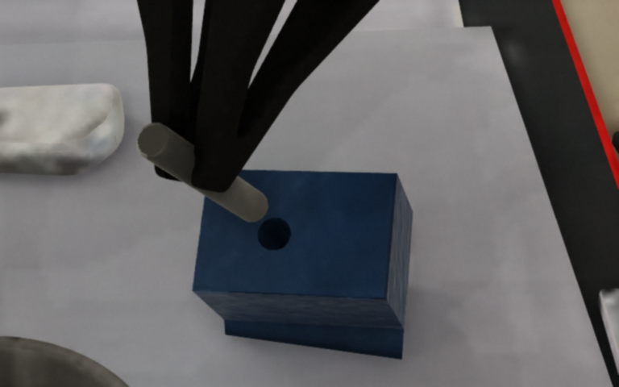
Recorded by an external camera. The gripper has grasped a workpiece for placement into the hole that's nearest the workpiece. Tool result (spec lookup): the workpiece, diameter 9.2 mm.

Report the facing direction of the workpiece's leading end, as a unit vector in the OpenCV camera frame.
[0.33, 0.25, 0.91]

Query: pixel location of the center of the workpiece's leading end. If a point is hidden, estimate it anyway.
(254,207)

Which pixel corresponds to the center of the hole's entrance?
(274,233)

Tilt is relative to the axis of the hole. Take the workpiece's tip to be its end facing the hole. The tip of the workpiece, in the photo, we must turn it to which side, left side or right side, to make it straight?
left

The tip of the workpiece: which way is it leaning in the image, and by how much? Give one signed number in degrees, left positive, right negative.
-7°

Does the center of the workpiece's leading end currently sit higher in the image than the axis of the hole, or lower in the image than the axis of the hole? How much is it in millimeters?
higher, 1 mm

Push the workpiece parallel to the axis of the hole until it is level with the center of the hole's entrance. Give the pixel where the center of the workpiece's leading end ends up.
(271,230)

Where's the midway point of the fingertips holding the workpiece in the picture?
(189,185)

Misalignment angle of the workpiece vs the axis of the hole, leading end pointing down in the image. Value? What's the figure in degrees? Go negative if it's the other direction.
-4

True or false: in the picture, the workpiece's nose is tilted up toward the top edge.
True

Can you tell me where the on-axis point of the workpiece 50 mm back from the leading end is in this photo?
(179,157)

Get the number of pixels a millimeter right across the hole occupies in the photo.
3.3

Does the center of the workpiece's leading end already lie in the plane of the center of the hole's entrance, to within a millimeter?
no

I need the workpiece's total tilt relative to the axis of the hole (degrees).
9 degrees
